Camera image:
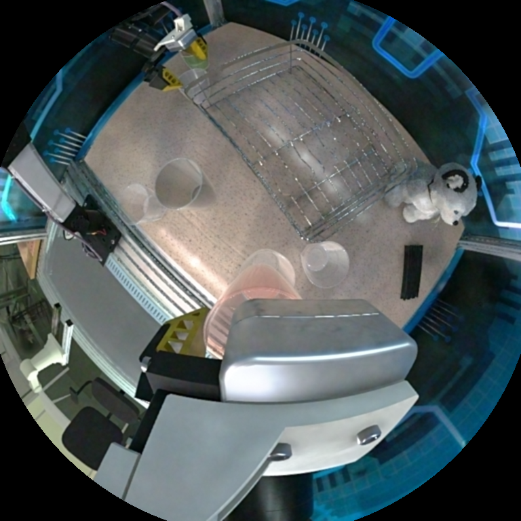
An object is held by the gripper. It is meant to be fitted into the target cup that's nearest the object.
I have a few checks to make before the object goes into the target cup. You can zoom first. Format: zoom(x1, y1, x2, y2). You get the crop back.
zoom(190, 190, 320, 320)
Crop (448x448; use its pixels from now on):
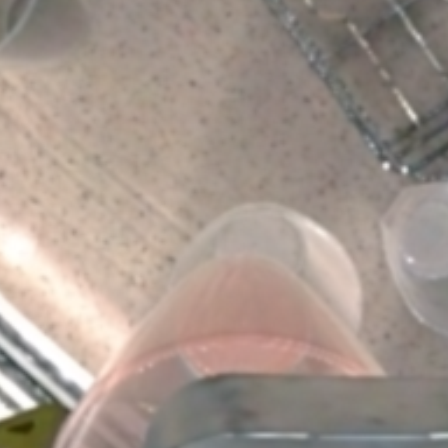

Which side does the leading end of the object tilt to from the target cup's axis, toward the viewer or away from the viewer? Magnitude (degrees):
Toward, 1°
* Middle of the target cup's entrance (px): (264, 308)
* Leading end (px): (242, 322)
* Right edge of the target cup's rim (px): (358, 306)
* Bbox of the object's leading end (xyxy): [170, 251, 313, 388]
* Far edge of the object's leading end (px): (243, 388)
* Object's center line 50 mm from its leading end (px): (241, 367)
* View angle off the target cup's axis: 15°
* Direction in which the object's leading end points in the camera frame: [0.00, -0.18, 0.98]

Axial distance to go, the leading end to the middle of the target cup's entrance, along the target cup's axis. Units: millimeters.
Unclear at this size: about 0 to 24 mm. A closer look would help.
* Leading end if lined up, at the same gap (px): (264, 314)
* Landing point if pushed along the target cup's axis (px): (242, 316)
